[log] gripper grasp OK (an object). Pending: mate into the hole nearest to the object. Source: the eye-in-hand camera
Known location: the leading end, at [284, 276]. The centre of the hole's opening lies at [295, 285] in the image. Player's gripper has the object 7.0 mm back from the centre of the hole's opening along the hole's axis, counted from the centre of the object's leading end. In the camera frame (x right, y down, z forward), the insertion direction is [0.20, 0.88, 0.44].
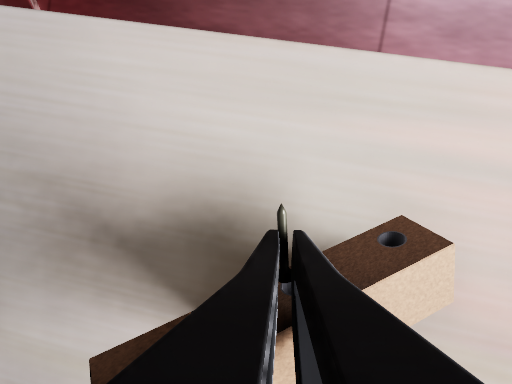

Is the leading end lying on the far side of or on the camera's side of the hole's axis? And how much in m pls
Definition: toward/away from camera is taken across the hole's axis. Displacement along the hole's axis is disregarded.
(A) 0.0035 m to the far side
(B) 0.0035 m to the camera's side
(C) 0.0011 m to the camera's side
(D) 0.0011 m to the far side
B
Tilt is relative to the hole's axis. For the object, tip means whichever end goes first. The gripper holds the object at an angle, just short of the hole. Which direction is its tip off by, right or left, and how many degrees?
Left, 7.2 degrees
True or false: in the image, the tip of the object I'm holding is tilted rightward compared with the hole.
False
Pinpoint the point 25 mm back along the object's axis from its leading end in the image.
[281, 204]
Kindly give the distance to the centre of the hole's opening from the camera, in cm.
13.0 cm
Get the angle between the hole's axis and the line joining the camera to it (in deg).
49.8°
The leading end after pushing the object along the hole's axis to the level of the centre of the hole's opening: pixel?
[288, 294]
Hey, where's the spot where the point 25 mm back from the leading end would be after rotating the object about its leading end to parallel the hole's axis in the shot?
[269, 205]
